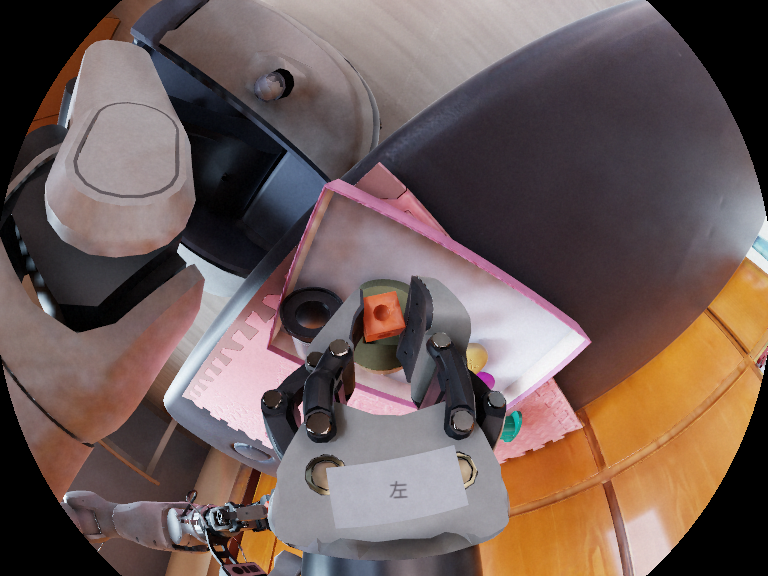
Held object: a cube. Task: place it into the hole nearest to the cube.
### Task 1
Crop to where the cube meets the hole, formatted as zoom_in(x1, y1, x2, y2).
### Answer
zoom_in(310, 290, 410, 390)
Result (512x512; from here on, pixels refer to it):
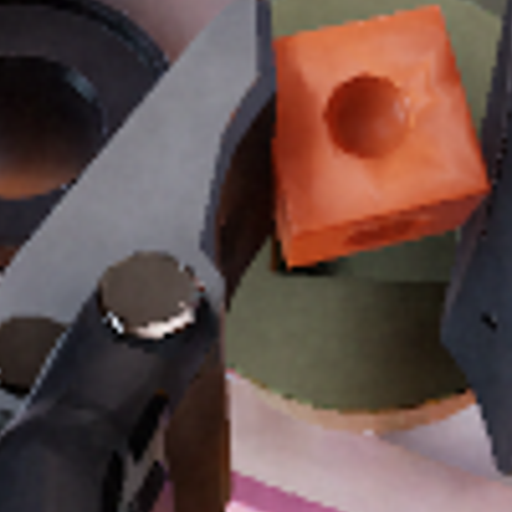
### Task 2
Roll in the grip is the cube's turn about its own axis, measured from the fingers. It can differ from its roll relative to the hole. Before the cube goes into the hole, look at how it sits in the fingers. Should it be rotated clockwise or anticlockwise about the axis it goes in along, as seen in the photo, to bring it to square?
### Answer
It should be rotated clockwise.
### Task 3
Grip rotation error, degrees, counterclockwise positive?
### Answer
+15°
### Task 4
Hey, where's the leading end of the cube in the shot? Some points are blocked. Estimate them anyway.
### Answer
(353, 163)
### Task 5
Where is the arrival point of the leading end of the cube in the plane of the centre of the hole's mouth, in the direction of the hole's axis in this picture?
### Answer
(356, 202)
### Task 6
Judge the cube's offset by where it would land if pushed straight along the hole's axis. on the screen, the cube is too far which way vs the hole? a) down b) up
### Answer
a
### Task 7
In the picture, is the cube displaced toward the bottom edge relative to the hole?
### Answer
Yes
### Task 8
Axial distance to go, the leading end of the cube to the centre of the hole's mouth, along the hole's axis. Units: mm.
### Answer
Unclear when looking along the axis: roughly 11 to 29 mm. A look from the side would settle it.
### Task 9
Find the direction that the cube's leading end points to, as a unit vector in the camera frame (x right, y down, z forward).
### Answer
[-0.10, 0.35, 0.93]
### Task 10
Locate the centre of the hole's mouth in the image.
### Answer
(368, 186)
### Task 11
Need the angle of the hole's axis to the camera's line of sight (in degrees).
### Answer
14°
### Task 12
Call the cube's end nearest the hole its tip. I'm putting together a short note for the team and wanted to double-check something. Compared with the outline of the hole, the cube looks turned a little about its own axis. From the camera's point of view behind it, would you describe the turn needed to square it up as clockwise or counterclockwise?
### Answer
Clockwise
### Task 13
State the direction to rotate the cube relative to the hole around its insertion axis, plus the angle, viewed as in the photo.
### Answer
clockwise, 17°
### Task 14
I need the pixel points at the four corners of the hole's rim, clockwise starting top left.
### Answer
(280, 92), (464, 99), (460, 282), (268, 274)
